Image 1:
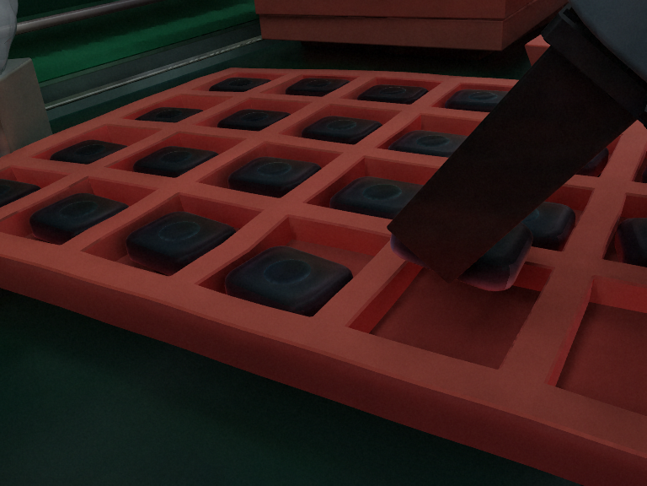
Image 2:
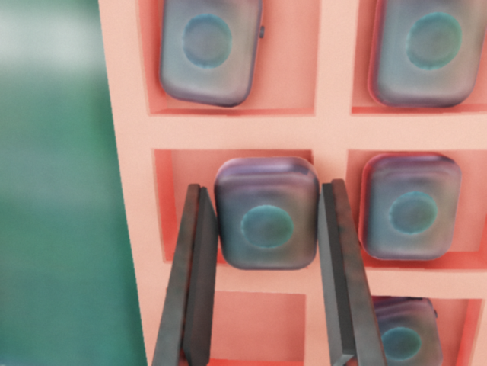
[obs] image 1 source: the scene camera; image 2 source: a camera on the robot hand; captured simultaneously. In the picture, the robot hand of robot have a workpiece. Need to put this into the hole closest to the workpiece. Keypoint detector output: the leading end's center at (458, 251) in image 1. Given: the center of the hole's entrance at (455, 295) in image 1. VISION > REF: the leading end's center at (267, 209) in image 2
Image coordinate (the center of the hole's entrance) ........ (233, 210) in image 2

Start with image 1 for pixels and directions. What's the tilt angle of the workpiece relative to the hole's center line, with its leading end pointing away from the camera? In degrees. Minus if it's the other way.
4

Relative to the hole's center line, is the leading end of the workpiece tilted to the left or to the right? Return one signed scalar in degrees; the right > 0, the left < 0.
-11

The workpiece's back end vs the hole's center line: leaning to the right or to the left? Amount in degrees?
Right, 11°

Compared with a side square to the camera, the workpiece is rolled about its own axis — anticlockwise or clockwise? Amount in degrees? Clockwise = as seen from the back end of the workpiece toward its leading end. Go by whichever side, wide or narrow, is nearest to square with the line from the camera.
Clockwise, 11°

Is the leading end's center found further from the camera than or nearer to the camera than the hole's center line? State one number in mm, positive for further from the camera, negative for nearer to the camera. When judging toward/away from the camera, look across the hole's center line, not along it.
16

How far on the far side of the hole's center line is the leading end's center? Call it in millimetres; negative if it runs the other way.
16
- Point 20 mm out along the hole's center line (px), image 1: (456, 249)
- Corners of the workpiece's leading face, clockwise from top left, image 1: (419, 209), (531, 249), (505, 300), (381, 253)
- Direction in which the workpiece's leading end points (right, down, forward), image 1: [-0.09, 0.82, 0.56]
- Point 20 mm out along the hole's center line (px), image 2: (227, 229)
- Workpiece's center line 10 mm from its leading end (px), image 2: (267, 223)
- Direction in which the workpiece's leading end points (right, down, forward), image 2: [0.08, -0.48, 0.87]
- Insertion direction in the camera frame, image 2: [0.08, -0.30, 0.95]
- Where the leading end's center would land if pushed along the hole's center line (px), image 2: (267, 200)
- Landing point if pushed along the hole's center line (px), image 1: (458, 273)

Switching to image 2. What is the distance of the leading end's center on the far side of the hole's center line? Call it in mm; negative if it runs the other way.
-7

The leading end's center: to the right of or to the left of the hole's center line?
Right

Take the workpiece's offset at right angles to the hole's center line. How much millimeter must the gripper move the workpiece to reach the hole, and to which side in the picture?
14 mm to the left
